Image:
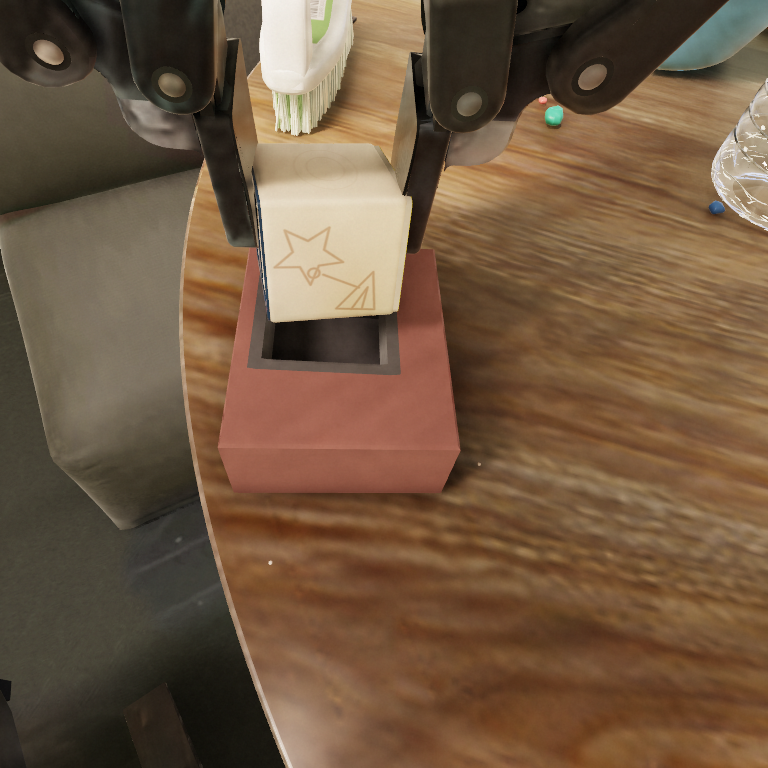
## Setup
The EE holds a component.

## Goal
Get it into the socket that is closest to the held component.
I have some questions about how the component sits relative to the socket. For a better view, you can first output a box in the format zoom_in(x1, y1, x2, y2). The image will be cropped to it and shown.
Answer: zoom_in(180, 110, 550, 480)
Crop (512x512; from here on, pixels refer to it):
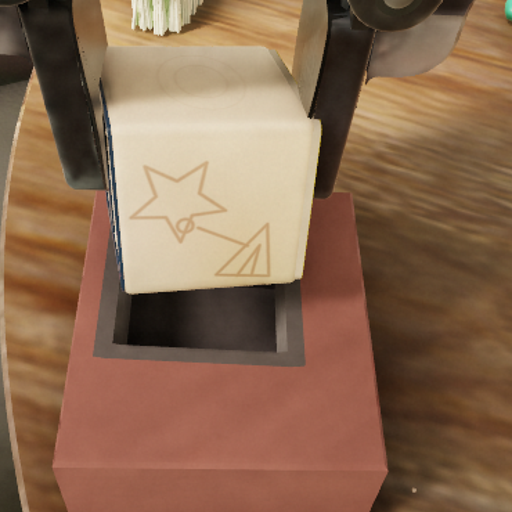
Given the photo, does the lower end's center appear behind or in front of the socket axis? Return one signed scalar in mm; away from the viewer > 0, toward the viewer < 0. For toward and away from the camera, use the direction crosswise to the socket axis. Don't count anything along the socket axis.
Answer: 1.5
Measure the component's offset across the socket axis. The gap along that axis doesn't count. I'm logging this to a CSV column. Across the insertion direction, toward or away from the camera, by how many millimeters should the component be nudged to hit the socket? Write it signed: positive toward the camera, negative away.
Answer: 1.5
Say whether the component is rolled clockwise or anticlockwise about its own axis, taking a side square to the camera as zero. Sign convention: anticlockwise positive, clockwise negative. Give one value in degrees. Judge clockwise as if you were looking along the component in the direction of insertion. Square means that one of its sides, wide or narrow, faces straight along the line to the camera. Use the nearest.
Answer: 10
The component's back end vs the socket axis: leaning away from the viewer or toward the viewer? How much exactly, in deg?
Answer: away, 11°
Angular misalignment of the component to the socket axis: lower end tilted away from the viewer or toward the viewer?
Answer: toward
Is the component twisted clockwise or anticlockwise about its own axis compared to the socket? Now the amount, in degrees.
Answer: anticlockwise, 12°
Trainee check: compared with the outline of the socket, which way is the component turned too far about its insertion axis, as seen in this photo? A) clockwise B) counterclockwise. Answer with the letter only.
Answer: B
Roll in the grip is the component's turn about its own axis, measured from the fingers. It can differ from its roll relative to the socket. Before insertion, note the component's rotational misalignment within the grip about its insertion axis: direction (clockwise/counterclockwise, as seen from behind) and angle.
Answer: Counterclockwise, 11°
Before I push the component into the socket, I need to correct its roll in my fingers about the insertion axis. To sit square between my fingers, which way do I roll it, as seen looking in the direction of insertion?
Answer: Clockwise
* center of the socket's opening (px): [203, 284]
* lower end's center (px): [199, 241]
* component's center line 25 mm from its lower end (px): [200, 109]
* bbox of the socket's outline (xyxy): [111, 222, 287, 352]
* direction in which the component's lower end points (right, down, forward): [-0.09, 0.71, 0.70]
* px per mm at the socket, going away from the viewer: 3.9
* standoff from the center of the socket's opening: 9.9 mm
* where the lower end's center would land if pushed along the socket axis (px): [199, 277]
